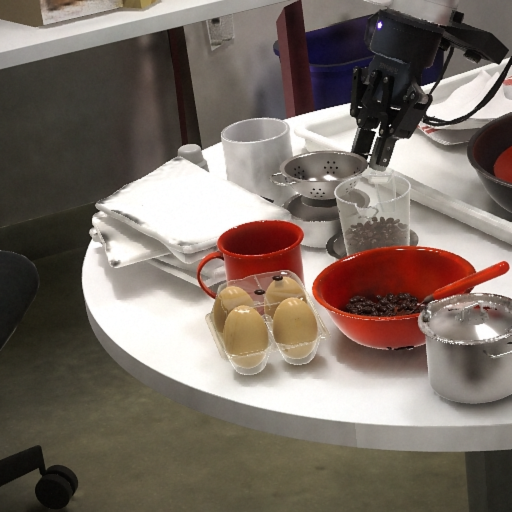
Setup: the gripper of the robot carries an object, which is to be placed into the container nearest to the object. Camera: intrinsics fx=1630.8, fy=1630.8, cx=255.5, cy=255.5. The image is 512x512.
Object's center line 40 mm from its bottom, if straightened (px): (322, 166)
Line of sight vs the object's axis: 68°
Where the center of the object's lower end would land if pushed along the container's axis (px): (325, 203)
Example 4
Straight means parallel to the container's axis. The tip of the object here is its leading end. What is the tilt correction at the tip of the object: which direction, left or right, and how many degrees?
Right, 2°
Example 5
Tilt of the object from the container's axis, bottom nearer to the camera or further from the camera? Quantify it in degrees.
Nearer, 1°
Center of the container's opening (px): (326, 203)
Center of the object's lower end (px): (325, 198)
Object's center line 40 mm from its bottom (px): (323, 166)
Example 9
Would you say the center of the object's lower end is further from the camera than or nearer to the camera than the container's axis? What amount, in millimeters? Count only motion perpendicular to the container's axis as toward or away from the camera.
Can't tell exactly from this view: somewhere between 10.0 mm nearer and 3.0 mm further. I'd look again from closer, or from another side.
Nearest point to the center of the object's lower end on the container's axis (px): (325, 199)
